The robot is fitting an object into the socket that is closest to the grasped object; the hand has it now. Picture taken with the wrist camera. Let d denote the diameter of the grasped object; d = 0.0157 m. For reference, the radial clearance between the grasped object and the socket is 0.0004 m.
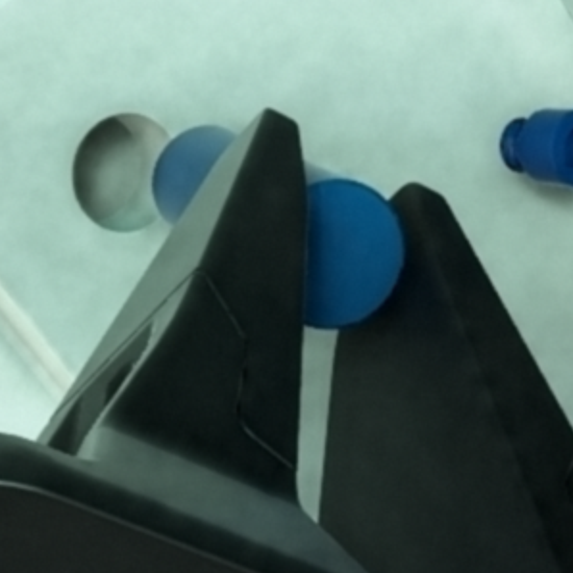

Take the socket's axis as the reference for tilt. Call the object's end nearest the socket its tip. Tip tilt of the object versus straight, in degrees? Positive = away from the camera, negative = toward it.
+11.4°
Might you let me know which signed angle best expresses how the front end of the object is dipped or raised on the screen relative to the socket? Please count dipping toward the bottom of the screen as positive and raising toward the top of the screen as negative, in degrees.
-6.4°
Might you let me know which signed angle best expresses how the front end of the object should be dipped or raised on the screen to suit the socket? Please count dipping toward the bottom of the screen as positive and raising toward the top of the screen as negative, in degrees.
+6.4°
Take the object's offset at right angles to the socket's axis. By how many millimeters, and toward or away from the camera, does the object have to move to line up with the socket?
7 mm toward the camera.
